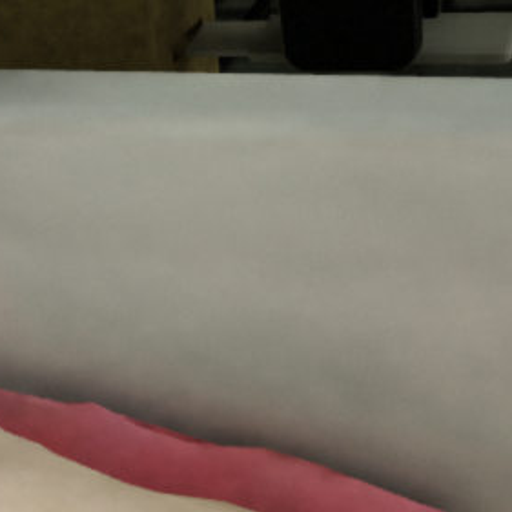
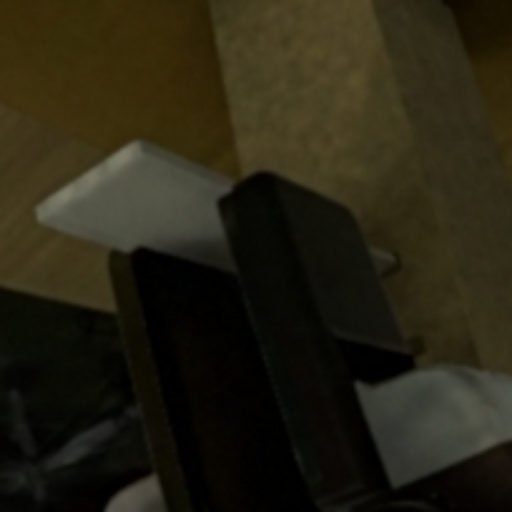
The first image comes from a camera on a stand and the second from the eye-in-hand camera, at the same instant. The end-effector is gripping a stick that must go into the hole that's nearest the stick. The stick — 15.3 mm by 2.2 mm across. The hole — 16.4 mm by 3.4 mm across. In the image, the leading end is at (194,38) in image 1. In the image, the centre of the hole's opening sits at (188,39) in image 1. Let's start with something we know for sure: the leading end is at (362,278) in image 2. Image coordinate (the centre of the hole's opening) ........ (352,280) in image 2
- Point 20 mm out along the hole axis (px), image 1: (295,39)
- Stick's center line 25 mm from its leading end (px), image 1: (331,38)
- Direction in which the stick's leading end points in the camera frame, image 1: [-0.89, -0.08, 0.45]
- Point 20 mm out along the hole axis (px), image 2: (276,255)
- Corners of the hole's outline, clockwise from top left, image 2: (304,289), (397,250), (403,271), (308,309)
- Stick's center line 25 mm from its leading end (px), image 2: (261,245)
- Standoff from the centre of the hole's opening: 2.3 mm
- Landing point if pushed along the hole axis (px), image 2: (369,281)
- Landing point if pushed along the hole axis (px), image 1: (182,38)
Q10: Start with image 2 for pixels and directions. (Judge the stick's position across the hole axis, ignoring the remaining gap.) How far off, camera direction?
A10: 2.8 mm too close to the camera.
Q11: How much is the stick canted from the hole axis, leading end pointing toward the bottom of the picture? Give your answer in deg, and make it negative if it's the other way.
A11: 0
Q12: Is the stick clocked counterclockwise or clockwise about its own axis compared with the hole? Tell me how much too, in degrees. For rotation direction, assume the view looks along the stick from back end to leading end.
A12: 7° counterclockwise
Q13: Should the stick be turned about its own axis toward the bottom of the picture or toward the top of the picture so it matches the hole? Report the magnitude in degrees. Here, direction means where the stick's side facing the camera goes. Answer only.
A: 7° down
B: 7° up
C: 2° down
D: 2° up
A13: A
